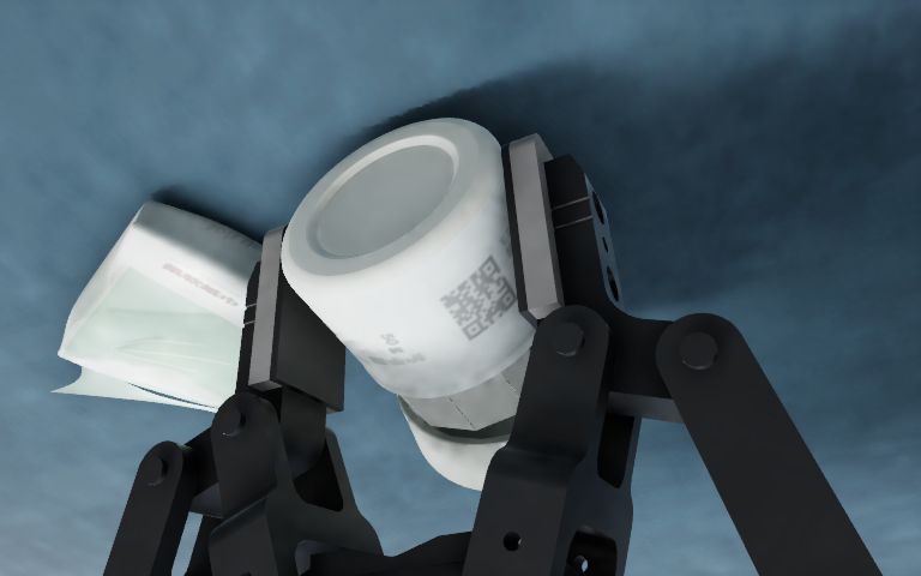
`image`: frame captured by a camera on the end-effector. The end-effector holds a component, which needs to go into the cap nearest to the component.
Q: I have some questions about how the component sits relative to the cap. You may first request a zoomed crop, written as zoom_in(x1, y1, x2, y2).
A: zoom_in(260, 20, 700, 460)
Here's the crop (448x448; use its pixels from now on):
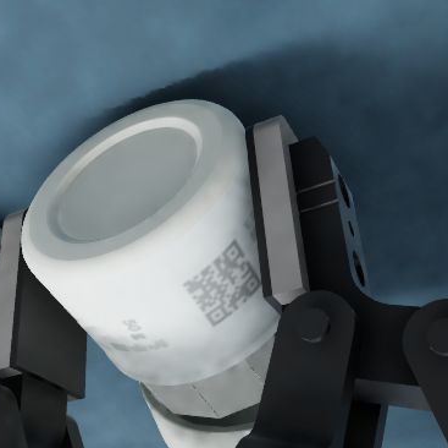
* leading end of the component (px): [230, 330]
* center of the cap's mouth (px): [239, 343]
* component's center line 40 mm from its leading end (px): [145, 209]
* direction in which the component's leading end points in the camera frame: [0.44, 0.64, 0.63]
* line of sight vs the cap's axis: 45°
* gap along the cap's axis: 6.7 mm
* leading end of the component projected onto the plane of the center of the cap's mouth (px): [237, 349]
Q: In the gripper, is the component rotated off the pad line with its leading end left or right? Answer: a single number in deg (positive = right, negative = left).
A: 0
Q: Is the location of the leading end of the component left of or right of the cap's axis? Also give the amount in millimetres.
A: left, 1.0 mm
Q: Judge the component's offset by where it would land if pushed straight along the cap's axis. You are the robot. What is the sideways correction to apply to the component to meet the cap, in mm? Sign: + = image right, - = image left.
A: +1.0 mm
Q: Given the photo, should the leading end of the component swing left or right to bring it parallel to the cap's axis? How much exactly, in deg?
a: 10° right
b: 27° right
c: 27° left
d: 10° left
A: d
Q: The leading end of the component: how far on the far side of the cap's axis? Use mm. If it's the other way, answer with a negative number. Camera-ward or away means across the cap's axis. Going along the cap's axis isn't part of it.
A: -1.7
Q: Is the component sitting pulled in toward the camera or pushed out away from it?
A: Pulled in toward the camera, 1.7 mm.
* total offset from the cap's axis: 2.0 mm
